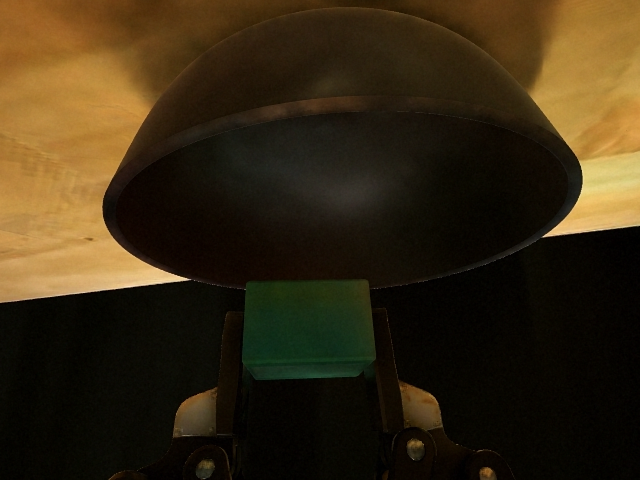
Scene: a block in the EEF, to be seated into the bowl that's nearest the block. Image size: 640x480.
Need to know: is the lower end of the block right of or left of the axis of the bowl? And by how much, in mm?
13.4 mm left

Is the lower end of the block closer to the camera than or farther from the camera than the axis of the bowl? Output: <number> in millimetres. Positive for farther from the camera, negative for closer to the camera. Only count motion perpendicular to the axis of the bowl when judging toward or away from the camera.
-8.7

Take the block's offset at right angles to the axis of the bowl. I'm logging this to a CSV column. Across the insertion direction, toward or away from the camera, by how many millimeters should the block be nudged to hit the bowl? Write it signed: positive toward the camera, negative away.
-8.7

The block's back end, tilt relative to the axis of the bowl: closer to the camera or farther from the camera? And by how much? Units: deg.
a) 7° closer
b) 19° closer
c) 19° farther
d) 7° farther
a

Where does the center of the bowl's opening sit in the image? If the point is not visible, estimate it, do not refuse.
(338, 245)

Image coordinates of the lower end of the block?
(306, 297)

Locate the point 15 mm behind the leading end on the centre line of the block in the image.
(307, 338)

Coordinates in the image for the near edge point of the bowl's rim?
(348, 113)

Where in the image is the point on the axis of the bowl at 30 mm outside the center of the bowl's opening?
(343, 320)

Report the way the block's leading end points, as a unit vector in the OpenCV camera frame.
[-0.04, -0.89, 0.46]

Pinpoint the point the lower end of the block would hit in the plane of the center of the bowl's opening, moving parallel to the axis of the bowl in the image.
(304, 240)
